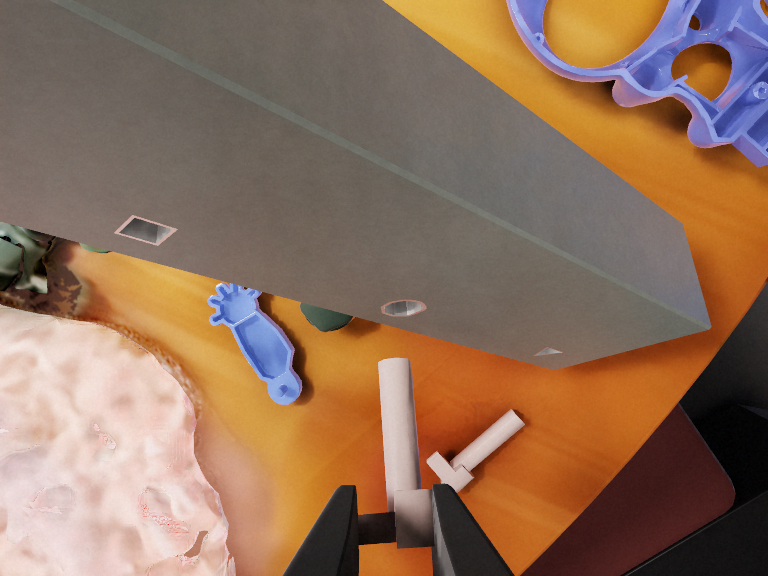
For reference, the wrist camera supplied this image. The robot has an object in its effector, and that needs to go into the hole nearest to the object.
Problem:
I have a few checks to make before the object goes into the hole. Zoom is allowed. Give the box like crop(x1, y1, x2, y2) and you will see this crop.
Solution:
crop(260, 270, 560, 570)
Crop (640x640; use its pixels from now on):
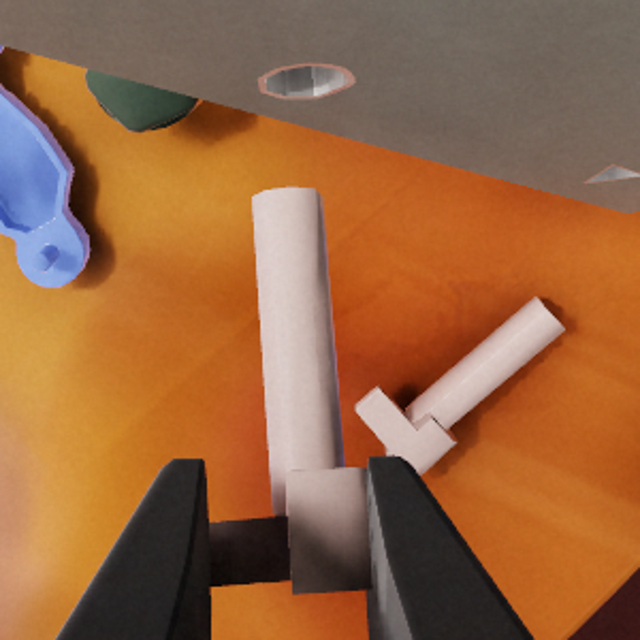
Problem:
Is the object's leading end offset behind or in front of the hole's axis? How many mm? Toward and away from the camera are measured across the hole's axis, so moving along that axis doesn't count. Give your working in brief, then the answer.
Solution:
Leading end at [286, 197], hole at [305, 82]
Gap along the axis ≈ 12.2 mm
Pushed straight in, it lands at [279, 70]
Its miss has a component of 13.7 px toward the viewer
Scale that way ≈ 3.85 px/mm
Offset = 13.7 / 3.85 = 3.6 mm
=> In front, 3.6 mm
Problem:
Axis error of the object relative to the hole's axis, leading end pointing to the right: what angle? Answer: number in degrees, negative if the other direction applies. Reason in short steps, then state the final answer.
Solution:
Leading end at [286, 197]
30 mm back along its center line: [312, 558]
If it were straight, that would be at [308, 558]
The difference has a component of 3.8 px to the right
At about 12.46 px/mm, that's 3.8 / 12.46 = 0.3 mm
Its rear end leans asin(0.3 / 30) = 1° that way, so its leading end points to the left
=> -1
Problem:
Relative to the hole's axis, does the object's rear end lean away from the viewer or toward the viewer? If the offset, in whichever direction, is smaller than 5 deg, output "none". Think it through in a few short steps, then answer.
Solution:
If it were straight, the object would be seen about 74° from end-on
It's seen about 74° from end-on
Its rear end leans 74 - 74 = 0°
=> none
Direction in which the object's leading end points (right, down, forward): [-0.06, -0.92, 0.39]
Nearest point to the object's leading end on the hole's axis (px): [314, 206]
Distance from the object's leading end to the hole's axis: 4.3 mm
